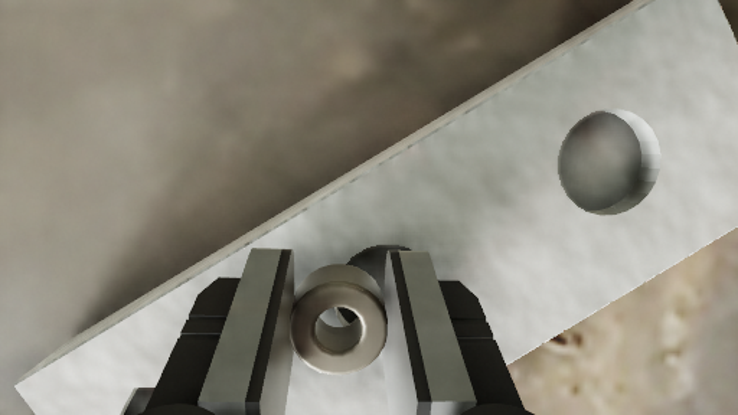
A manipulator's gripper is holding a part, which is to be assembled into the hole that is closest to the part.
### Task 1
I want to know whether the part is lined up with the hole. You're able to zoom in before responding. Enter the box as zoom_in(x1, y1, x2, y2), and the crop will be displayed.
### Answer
zoom_in(180, 25, 570, 415)
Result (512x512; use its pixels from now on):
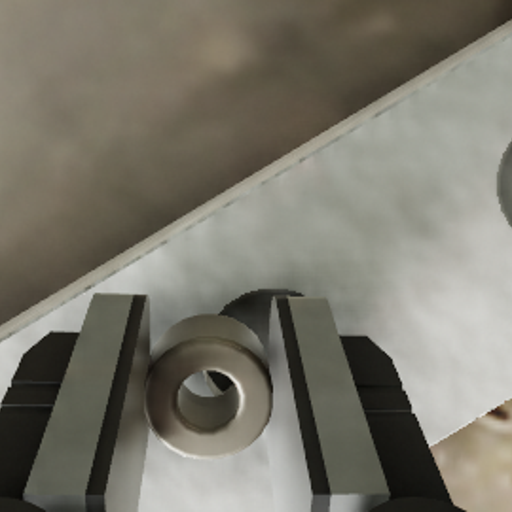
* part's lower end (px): (208, 369)
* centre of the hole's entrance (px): (271, 356)
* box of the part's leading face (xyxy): [148, 312, 267, 424]
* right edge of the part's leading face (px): (267, 357)
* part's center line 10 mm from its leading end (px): (208, 399)
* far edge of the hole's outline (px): (285, 422)
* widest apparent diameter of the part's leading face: 120 px
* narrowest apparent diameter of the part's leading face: 111 px
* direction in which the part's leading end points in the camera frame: [-0.05, -0.21, 0.98]
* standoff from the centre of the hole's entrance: 2.1 mm
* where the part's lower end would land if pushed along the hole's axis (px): (208, 364)
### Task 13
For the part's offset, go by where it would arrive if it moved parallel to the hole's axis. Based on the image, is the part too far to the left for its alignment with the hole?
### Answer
Yes
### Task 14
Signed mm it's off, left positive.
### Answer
9.2 mm
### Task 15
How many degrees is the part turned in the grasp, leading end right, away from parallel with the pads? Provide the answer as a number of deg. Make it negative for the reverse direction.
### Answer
0.0
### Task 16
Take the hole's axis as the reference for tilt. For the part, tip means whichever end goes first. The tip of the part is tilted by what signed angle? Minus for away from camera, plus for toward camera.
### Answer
+4.3°
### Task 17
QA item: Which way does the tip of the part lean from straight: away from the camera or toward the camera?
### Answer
The tip leans 4.3° toward the camera.
